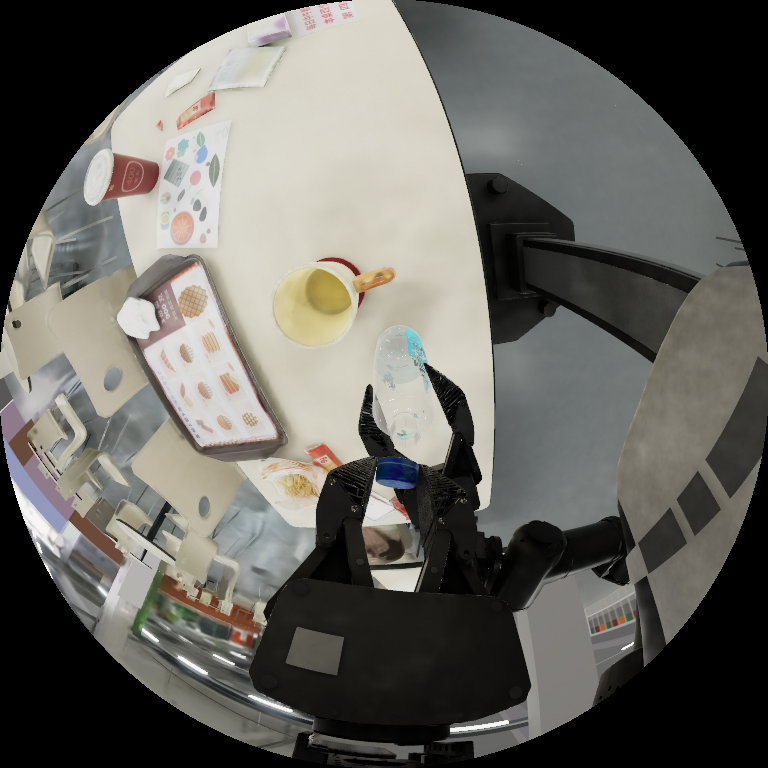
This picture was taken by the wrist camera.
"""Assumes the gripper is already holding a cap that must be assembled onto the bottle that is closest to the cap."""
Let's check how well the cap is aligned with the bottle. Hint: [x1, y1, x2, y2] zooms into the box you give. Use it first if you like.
[360, 410, 460, 510]
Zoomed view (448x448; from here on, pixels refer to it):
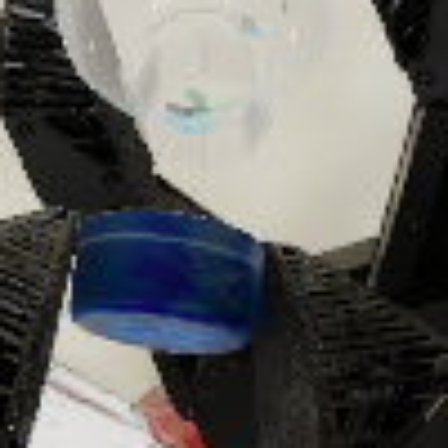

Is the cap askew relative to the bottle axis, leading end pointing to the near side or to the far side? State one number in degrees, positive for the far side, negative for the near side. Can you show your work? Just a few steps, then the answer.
If it were straight, the cap would be seen about 48° from end-on
It's seen about 73° from end-on
Its back end leans 73 - 48 = 25° to the far side, so its leading end points to the near side
Final answer: -25

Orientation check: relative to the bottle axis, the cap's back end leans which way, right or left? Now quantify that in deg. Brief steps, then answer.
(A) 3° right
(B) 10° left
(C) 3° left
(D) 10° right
Leading end at (171, 239)
10 mm back along its center line: (163, 296)
If it were straight, that would be at (173, 285)
The difference has a component of 10.4 px left
At about 6.13 px/mm, that's 10.4 / 6.13 = 1.7 mm
Its back end leans asin(1.7 / 10) = 10° that way, so its leading end points right
Final answer: B
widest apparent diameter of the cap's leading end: 185 px
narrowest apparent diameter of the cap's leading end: 53 px
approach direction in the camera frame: [0.02, -0.52, 0.86]
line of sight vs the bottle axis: 43°
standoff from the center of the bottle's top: 29.2 mm
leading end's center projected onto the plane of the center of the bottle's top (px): (168, 123)
